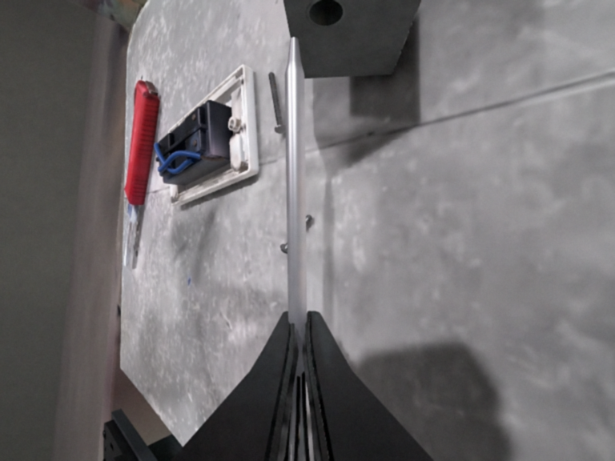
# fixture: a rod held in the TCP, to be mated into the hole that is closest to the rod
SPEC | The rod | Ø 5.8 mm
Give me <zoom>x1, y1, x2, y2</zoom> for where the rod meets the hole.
<zoom>240, 0, 410, 170</zoom>
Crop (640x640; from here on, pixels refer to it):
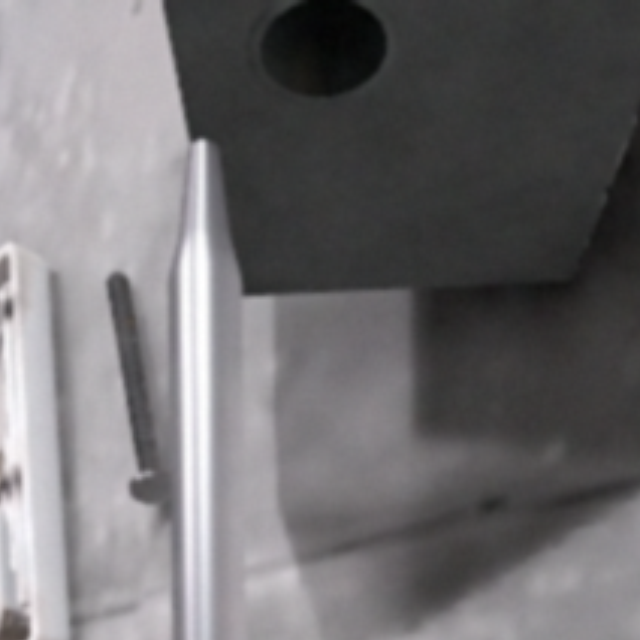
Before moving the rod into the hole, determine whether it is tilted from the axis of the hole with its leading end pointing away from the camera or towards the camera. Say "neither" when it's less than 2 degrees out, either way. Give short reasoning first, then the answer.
Leading end at (203, 149)
30 mm back along its center line: (208, 541)
If it were straight, that would be at (205, 532)
The difference has a component of 9.7 px away from the camera
At about 4.27 px/mm, that's 9.7 / 4.27 = 2.3 mm
Its back end leans asin(2.3 / 30) = 4° that way, so its leading end points towards the camera
Answer: Towards
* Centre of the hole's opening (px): (323, 50)
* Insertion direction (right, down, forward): [-0.01, -1.00, 0.02]
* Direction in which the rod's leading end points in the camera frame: [-0.01, -1.00, -0.05]
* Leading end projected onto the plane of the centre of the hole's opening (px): (202, 54)
